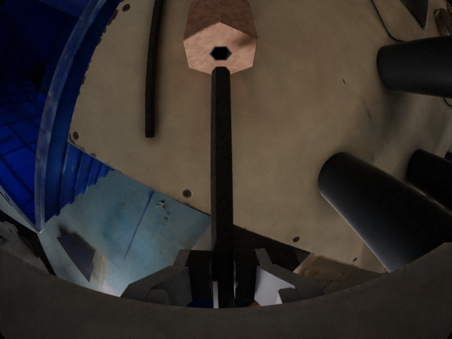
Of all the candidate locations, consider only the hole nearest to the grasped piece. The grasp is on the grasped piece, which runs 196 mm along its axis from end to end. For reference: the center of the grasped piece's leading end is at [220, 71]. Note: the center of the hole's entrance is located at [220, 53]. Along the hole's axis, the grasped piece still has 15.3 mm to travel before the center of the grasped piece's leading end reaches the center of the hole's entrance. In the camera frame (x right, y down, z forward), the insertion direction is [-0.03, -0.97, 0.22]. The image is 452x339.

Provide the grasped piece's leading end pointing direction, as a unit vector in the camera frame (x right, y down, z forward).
[-0.01, -0.99, 0.15]
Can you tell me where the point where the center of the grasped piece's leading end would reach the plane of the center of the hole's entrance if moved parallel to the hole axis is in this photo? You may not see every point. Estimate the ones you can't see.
[220, 53]
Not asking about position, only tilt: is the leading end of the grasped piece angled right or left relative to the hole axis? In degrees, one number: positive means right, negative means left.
+1
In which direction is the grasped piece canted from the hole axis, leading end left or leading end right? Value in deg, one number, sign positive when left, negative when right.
-1
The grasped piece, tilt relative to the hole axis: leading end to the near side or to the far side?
near side
